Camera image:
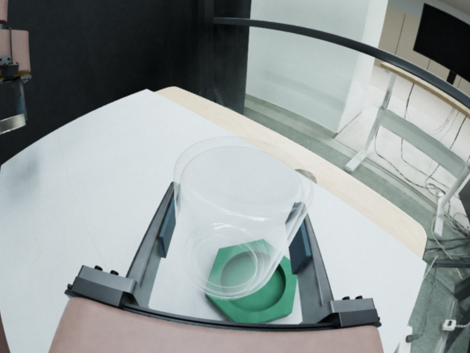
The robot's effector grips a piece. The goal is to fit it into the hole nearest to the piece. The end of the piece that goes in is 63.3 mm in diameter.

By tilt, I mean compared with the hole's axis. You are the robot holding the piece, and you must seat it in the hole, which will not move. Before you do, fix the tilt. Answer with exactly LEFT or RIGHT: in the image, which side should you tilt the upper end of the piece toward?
LEFT
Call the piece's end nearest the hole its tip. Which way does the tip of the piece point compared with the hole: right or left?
Left
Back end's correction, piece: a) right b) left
b
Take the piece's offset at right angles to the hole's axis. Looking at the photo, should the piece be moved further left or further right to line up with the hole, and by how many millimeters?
Further right, 28 mm
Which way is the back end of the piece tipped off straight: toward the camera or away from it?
The back end is tipped away from the camera.
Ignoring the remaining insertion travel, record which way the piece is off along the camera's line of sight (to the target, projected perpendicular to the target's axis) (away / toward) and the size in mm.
Toward, 5 mm
